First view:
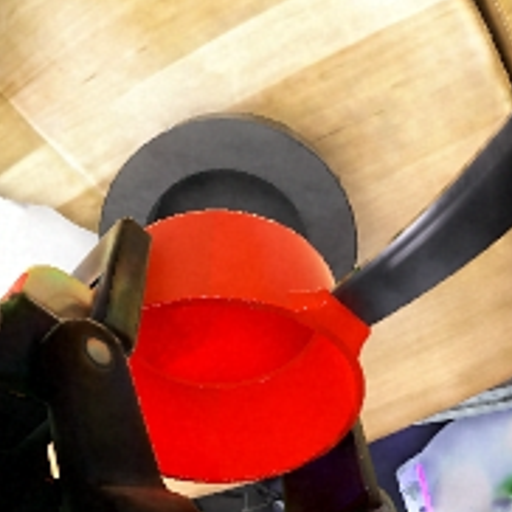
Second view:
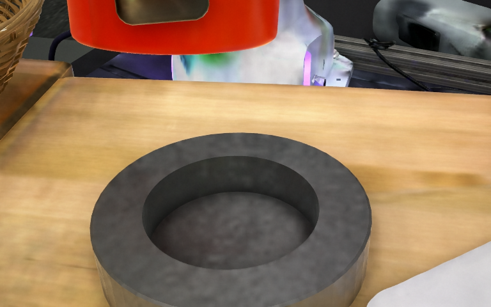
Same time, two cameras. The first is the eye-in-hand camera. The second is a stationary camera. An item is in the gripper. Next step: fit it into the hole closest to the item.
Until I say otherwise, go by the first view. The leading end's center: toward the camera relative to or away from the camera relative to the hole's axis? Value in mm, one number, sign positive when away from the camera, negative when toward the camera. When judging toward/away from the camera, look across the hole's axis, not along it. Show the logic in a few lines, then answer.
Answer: The first view: leading end at (216, 310), hole at (224, 251)
The second view: leading end at (175, 36), hole at (230, 206)
Let g be the gap along the axis, d the offset away from the first view's camera, and s the offset to the right in the first view
s ≈ 2.9 mm
In the first view it looks 14.6 mm out along the axis: 0.39 g + 0.92 d - 0.02 s = 14.6
In the second view it looks 50.8 mm out along the axis: 0.77 g + 0.33 d + 0.54 s = 50.8
Solving: g = 69.8 mm, d = -13.7 mm
Answer: -13.7

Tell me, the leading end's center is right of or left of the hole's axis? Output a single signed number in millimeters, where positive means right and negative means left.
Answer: 2.9

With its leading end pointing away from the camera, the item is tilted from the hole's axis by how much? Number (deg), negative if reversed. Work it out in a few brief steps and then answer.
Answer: If it were straight, the item would be seen about 30° from end-on
It's seen about 41° from end-on
Its rear end leans 41 - 30 = 11° away from the camera, so its leading end points toward the camera
Answer: -11
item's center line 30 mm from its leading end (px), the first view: (215, 405)
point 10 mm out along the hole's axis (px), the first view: (221, 261)
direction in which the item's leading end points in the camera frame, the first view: [0.02, -0.54, 0.84]
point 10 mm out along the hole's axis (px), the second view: (229, 184)
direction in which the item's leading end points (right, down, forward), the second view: [-0.02, 0.94, 0.34]
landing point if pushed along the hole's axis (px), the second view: (194, 216)
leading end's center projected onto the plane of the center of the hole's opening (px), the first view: (241, 221)
